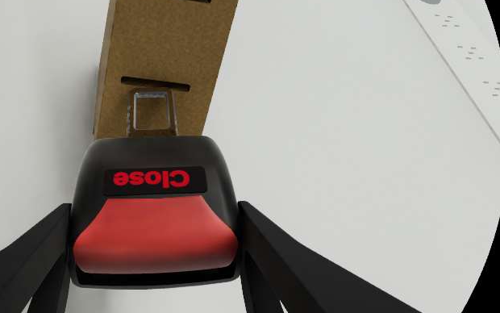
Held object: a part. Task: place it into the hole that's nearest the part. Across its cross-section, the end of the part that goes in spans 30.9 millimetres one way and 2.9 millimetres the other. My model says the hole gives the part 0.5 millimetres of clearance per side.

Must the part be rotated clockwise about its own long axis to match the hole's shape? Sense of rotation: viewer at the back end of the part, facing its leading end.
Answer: Yes

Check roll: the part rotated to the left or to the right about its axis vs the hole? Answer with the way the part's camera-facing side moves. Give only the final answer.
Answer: Left

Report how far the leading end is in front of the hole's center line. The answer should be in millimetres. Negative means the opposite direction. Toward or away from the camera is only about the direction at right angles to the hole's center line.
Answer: -0.6

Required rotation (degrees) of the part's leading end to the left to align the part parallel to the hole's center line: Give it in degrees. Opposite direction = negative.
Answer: 5

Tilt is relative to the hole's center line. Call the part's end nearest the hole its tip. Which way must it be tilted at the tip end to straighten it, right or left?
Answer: left

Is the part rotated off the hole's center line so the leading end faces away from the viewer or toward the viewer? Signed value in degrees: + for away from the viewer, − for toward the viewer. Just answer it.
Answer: -9

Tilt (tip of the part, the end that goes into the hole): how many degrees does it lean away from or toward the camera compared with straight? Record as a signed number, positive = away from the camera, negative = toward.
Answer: -9°

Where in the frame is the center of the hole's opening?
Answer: [155, 84]

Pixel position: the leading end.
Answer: [150, 89]

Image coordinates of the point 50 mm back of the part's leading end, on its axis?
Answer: [153, 172]

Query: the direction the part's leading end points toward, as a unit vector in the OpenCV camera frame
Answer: [-0.05, -0.60, 0.80]

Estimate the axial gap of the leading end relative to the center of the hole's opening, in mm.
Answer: 2.6 mm

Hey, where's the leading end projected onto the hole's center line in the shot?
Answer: [156, 86]

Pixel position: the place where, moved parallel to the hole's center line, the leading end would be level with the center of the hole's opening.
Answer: [150, 86]

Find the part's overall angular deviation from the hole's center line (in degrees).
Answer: 10°
